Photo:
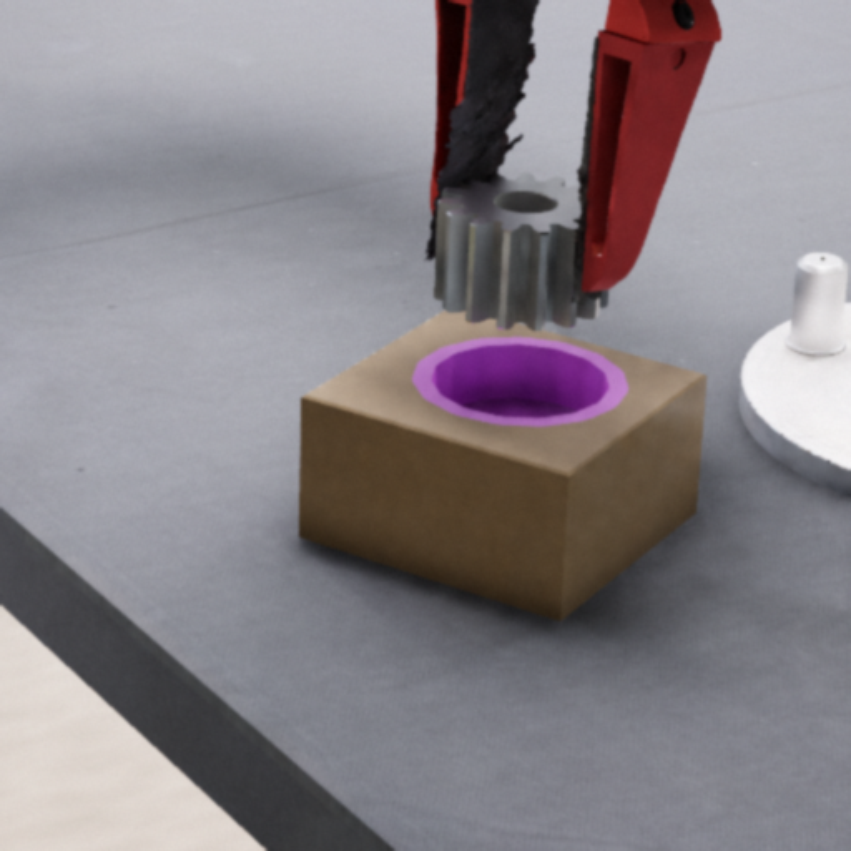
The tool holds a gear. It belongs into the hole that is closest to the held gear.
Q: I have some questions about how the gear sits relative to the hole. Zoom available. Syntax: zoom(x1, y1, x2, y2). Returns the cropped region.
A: zoom(210, 180, 620, 590)
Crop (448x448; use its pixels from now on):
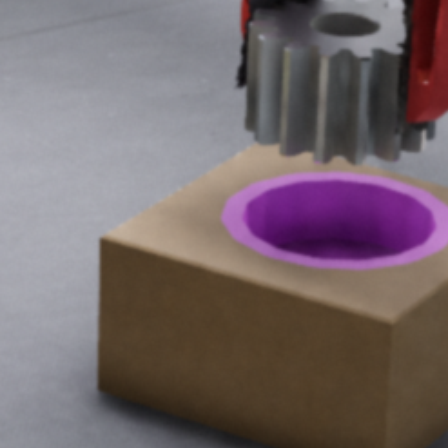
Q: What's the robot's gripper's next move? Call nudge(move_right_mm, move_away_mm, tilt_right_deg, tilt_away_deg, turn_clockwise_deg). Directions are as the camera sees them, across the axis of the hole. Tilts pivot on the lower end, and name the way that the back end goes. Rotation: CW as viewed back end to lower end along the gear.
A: nudge(1.0, 7.0, 0, -1, 0)
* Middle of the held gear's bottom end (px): (339, 130)
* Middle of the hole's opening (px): (339, 219)
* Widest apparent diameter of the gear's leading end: 189 px
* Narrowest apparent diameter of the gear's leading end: 69 px
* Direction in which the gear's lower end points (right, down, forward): [-0.04, 0.91, 0.41]
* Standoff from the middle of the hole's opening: 24.9 mm
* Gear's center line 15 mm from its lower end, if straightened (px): (342, 67)
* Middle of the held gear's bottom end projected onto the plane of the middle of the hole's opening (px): (334, 231)
